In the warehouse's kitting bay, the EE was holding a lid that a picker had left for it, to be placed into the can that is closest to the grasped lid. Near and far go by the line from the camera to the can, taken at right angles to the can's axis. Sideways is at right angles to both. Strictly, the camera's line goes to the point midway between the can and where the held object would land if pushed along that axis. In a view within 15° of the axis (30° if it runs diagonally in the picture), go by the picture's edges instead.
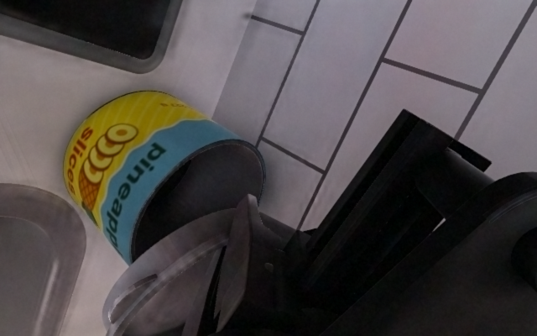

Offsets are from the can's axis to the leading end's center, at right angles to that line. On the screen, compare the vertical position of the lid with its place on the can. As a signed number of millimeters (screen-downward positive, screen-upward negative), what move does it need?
-17.8 mm

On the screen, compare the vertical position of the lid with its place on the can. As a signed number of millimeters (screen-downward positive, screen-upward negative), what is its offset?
+17.8 mm

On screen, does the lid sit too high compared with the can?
No

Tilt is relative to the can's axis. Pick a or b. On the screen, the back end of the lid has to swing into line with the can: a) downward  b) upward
b

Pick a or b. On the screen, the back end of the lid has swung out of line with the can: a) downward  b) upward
a

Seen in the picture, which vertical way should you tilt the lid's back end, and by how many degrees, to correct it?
Up, 11°

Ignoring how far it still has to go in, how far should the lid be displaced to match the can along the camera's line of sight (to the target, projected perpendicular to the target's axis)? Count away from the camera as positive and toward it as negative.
+4.6 mm

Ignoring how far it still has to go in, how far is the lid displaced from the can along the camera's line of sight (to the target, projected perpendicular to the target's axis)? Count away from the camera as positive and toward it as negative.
-4.6 mm
